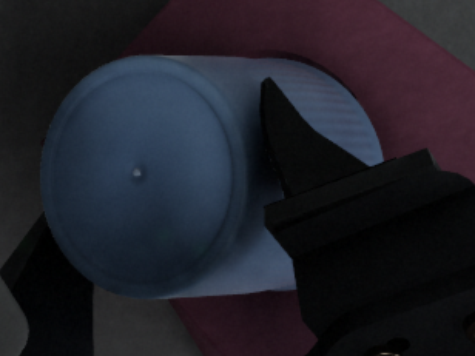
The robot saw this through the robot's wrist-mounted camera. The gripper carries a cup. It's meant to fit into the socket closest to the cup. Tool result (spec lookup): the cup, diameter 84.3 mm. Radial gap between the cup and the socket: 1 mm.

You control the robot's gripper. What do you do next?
Swing the cup's back end 8 deg to the right and 5 deg toward the top of the picture, pivoting on its leading end. Move the cup 3.5 mm to the left and 5.6 mm toward the top of the picture. Then slide it straight in.

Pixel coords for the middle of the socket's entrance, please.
(261, 156)

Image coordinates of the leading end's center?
(268, 169)

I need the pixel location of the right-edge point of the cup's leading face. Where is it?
(384, 165)

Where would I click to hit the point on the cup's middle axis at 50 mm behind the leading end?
(220, 170)

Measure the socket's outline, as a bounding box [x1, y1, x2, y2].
[156, 49, 377, 276]

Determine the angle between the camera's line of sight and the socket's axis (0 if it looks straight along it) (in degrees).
12 deg

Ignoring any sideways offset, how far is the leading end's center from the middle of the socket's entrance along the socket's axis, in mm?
Unclear from nearly end-on: probably 0 to 21 mm. A look from the side would help.

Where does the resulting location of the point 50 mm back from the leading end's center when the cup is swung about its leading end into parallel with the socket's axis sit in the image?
(241, 154)

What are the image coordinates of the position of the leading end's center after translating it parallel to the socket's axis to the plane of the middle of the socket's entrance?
(271, 171)
